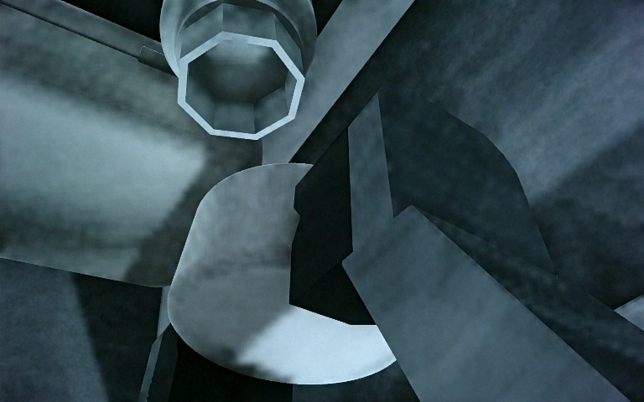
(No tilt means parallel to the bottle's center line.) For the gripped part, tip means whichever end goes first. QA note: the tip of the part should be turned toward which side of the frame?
Left

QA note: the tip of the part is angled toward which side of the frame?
Right

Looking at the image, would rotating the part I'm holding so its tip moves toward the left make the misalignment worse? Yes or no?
No

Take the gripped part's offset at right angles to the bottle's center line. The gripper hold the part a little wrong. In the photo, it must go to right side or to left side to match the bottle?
Left side
